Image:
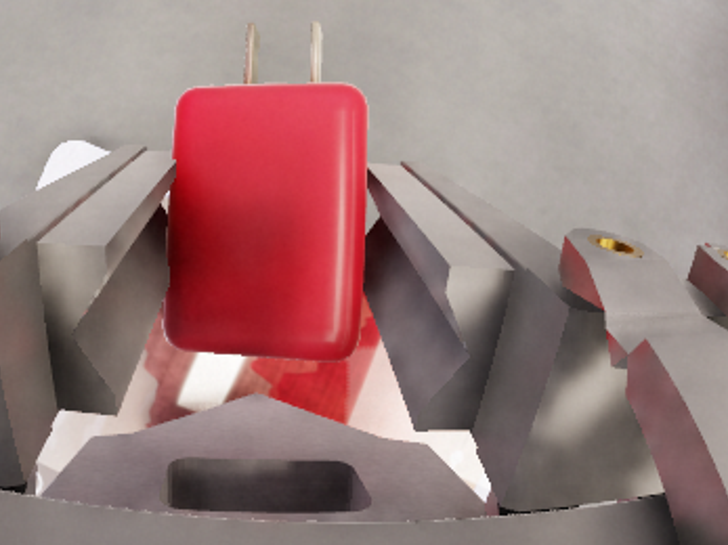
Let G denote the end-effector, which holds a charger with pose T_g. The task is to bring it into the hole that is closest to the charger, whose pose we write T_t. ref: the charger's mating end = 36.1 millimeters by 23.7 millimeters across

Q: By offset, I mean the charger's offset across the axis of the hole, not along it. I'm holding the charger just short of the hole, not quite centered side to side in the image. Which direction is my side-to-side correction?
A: Rightward.
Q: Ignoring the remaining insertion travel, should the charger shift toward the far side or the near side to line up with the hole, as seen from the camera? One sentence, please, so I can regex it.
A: It should shift toward the near side.
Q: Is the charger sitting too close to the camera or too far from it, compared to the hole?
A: Too far
